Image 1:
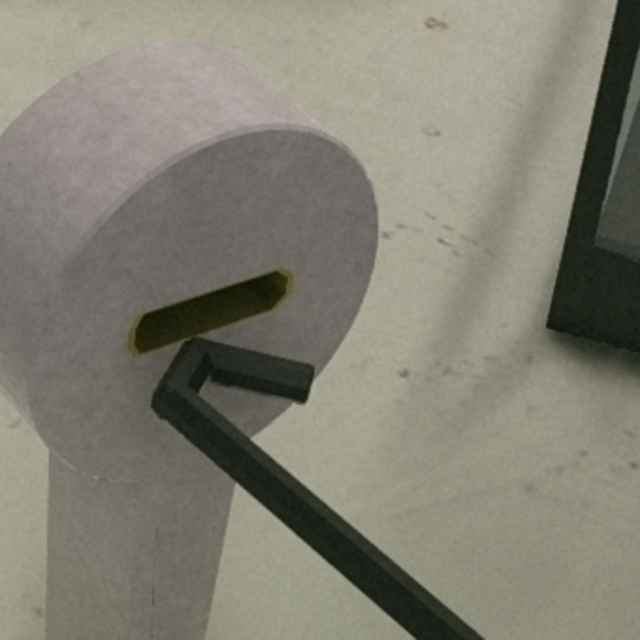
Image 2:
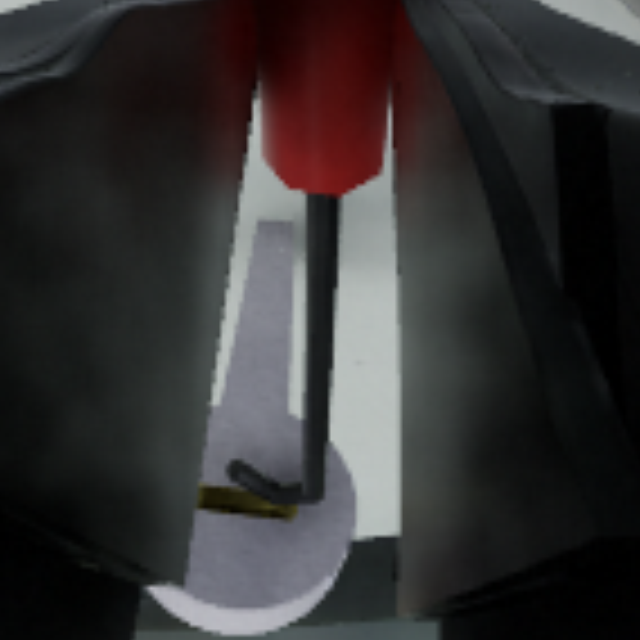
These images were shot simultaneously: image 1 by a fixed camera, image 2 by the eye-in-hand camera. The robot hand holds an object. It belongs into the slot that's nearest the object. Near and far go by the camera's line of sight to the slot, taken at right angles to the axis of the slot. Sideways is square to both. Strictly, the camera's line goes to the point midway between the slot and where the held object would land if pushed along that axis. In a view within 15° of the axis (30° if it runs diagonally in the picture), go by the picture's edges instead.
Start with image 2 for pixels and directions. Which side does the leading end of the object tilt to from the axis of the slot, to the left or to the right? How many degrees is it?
right, 6°
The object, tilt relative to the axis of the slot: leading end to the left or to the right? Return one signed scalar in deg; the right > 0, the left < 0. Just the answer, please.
6
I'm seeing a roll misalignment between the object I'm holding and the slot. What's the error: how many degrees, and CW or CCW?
6° CW
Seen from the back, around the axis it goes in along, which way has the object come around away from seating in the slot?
Clockwise
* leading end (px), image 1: x=182, y=348
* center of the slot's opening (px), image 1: x=212, y=310
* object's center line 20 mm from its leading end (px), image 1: x=296, y=443
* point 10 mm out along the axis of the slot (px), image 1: x=260, y=357
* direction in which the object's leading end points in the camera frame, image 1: [-0.63, -0.47, 0.62]
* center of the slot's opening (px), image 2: x=243, y=502
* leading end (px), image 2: x=277, y=498
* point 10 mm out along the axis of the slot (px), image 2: x=246, y=485
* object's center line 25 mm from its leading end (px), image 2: x=276, y=450
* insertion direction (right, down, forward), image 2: [-0.05, 0.68, 0.73]
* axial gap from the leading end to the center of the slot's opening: 4 mm
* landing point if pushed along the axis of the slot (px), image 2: x=276, y=505
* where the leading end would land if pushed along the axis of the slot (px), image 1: x=162, y=327
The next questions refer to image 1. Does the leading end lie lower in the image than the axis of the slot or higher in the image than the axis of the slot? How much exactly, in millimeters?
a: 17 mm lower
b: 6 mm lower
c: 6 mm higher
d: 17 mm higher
b
